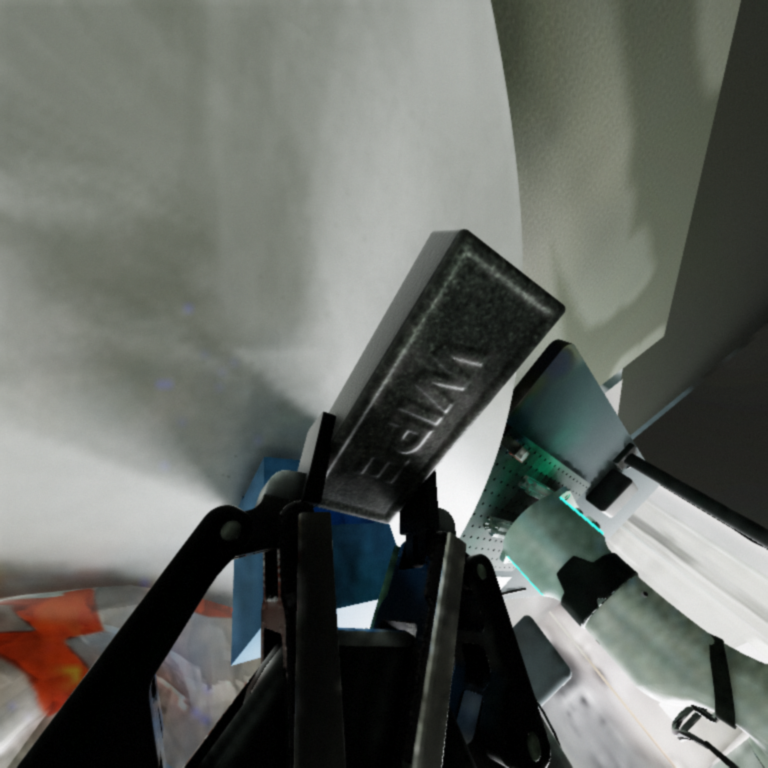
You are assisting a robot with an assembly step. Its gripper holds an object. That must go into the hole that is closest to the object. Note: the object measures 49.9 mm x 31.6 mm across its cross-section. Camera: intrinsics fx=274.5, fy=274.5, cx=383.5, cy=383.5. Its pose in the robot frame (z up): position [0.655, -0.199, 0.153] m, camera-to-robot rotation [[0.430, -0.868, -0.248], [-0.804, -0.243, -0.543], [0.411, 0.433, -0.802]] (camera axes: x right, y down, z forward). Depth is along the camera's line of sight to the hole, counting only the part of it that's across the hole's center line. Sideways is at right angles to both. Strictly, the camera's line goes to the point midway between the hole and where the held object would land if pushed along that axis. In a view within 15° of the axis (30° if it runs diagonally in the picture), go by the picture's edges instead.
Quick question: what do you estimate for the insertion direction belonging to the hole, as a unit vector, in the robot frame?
[-0.98, 0.00, -0.20]
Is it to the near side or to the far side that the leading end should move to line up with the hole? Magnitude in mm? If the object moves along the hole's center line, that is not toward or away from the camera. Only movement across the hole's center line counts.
Far side, 11 mm
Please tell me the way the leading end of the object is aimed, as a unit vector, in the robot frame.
[-0.99, 0.02, -0.14]
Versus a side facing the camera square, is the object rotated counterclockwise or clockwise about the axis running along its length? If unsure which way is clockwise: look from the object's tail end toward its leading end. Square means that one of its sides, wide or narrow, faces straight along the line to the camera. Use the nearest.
Counterclockwise
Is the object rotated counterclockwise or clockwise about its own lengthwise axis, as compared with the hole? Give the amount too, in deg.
Clockwise, 14.1 degrees
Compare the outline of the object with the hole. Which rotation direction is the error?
Clockwise
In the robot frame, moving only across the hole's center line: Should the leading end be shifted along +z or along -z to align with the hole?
-z
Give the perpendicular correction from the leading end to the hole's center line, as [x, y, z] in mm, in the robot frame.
[2.1, -5.0, -10.3]
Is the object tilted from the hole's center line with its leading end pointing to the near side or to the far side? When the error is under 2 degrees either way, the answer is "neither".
Near side
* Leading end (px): (345, 489)
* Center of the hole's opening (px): (332, 497)
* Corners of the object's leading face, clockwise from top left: (303, 455), (381, 479), (389, 526), (295, 503)
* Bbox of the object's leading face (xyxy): [295, 455, 389, 526]
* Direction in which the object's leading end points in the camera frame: [-0.50, 0.79, 0.35]
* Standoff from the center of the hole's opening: 22 mm
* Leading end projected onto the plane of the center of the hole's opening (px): (327, 513)
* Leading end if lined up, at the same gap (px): (348, 473)
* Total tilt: 3.5 degrees
